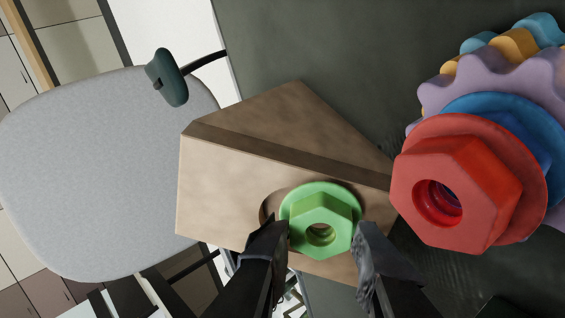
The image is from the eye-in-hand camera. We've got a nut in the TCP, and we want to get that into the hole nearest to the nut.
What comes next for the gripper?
Tilt the nut's back end 6 degrees left and 3 degrees farther from the camera, pivoting on its leading end. Move the nut 7.3 mm left and 11.0 mm farther from the camera. Then guide it straight in.
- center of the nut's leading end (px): (320, 214)
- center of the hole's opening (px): (301, 222)
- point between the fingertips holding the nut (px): (320, 225)
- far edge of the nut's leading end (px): (314, 245)
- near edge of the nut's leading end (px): (326, 180)
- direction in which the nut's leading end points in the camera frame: [0.08, -0.49, 0.87]
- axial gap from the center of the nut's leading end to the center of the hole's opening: 5.2 mm
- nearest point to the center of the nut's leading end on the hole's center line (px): (299, 230)
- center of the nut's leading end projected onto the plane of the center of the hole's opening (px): (321, 206)
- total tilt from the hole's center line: 6 degrees
